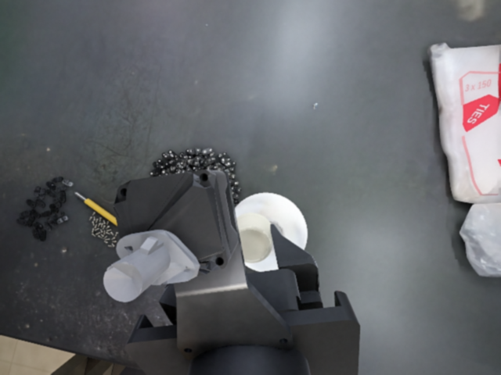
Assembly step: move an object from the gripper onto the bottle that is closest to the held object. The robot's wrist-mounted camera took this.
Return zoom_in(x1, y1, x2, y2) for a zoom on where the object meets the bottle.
zoom_in(170, 140, 300, 270)
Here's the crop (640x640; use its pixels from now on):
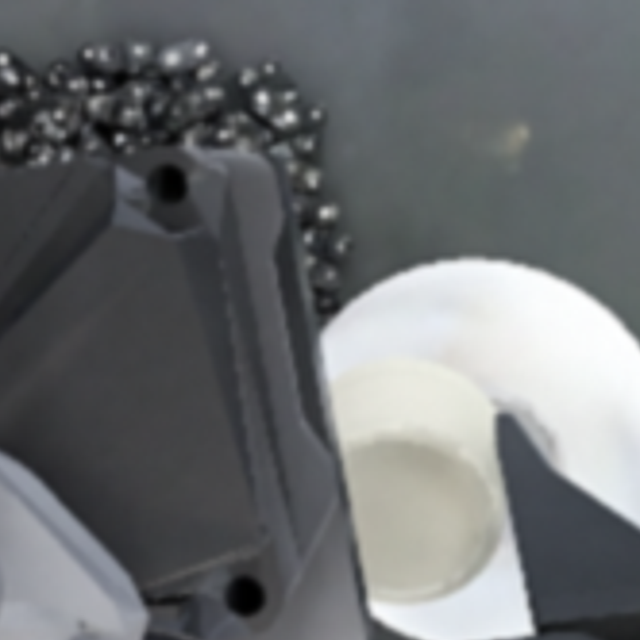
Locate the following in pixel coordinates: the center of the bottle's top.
[489, 470]
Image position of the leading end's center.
[403, 449]
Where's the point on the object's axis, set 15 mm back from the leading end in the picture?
[400, 489]
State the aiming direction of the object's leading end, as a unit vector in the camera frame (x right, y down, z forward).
[0.05, -0.29, 0.95]
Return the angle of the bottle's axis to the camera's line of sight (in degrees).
7.7
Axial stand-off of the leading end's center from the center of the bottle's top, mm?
Hard to tell when looking along the axis: roughly 4 to 27 mm. A side view would help.
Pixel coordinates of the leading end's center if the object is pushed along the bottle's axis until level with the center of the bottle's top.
[405, 443]
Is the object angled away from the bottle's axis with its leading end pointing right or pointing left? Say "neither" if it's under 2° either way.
neither
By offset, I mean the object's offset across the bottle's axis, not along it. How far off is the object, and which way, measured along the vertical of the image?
5.4 mm toward the top
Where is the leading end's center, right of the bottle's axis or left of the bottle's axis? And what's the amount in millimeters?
17.0 mm left
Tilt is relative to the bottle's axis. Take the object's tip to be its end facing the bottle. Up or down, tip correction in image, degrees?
Down 22.4°
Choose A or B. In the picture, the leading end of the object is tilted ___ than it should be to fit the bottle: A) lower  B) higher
B
